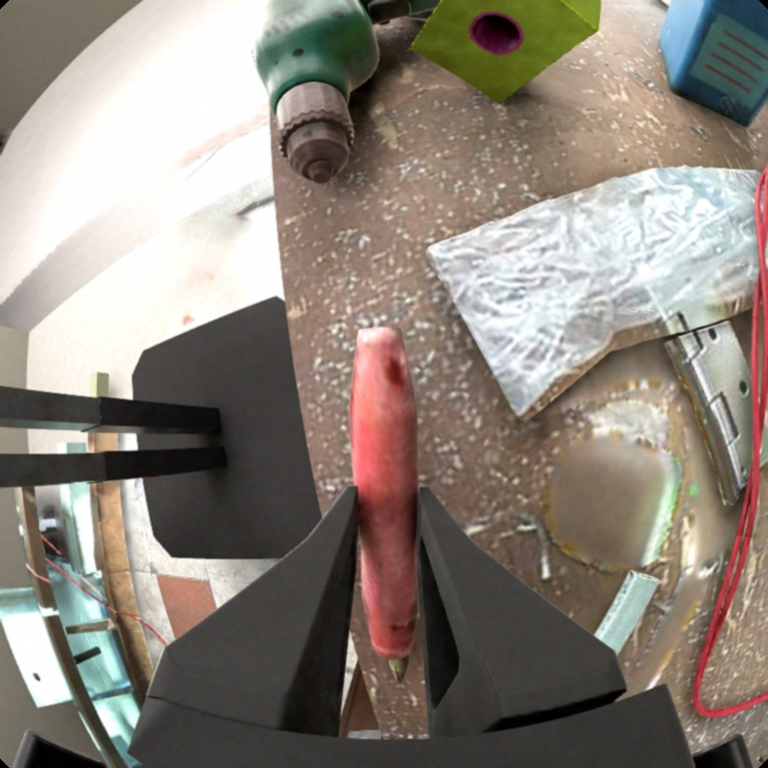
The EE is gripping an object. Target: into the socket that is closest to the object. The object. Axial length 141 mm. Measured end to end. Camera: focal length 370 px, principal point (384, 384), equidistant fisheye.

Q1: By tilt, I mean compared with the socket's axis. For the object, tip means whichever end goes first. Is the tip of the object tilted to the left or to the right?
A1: The tip is tilted to the left.
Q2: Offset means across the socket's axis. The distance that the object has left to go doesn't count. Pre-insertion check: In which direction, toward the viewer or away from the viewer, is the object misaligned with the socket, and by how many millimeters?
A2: Away from the viewer, 4.4 mm
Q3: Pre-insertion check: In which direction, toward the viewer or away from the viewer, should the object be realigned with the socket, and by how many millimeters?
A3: Toward the viewer, 4.4 mm
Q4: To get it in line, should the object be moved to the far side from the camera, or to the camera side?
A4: To the camera side, 4.4 mm.
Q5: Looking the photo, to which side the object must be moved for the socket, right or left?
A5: Left
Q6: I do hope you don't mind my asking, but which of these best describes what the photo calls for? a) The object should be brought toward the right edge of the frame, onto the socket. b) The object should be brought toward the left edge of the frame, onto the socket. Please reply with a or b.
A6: b
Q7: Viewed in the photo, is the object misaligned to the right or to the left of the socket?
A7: Right
